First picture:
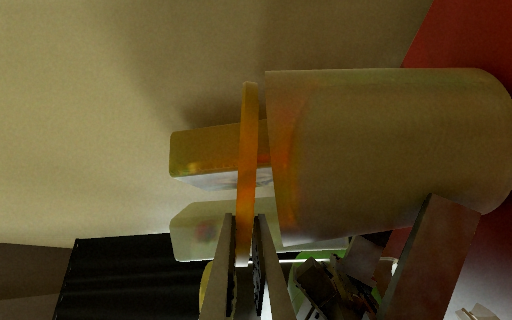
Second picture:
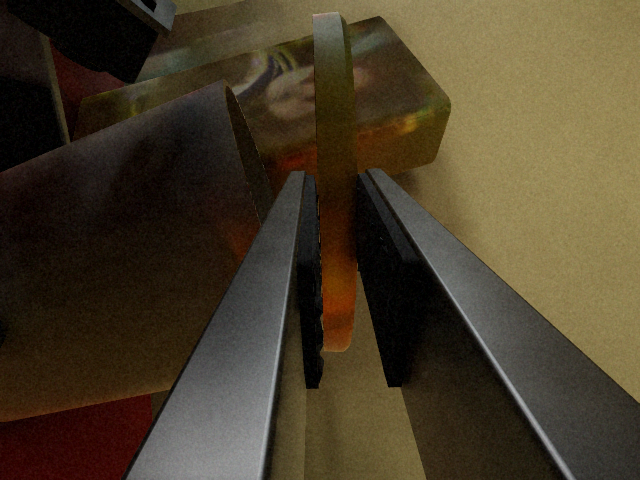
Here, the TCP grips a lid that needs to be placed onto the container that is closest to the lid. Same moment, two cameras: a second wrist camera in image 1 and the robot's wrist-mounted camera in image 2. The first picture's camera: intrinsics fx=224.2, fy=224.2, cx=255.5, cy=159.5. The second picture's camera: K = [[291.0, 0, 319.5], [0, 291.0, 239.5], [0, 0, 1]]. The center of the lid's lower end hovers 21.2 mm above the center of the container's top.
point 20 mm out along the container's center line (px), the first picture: [250, 163]
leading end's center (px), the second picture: [318, 207]
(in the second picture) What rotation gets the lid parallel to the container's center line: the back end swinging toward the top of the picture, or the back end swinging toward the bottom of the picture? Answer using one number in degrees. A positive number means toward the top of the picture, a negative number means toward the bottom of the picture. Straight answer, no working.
15
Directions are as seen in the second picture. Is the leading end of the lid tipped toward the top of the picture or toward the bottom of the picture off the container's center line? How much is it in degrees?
up, 15°
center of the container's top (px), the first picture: [275, 160]
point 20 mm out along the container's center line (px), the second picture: [319, 221]
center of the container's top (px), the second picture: [280, 233]
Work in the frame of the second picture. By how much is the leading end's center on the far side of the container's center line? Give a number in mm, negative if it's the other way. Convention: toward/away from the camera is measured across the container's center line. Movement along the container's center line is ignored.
-6
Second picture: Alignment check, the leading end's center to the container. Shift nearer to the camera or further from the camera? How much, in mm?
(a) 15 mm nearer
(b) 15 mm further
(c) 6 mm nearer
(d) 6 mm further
d
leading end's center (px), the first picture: [250, 175]
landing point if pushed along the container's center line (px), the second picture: [274, 220]
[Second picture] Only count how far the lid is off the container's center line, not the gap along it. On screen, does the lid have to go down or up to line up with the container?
Down
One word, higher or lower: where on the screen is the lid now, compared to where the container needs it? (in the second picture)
higher
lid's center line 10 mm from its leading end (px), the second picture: [340, 206]
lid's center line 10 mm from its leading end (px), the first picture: [237, 174]
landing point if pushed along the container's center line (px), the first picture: [276, 172]
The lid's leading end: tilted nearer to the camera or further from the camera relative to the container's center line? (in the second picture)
further
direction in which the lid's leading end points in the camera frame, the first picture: [1.00, 0.05, 0.07]
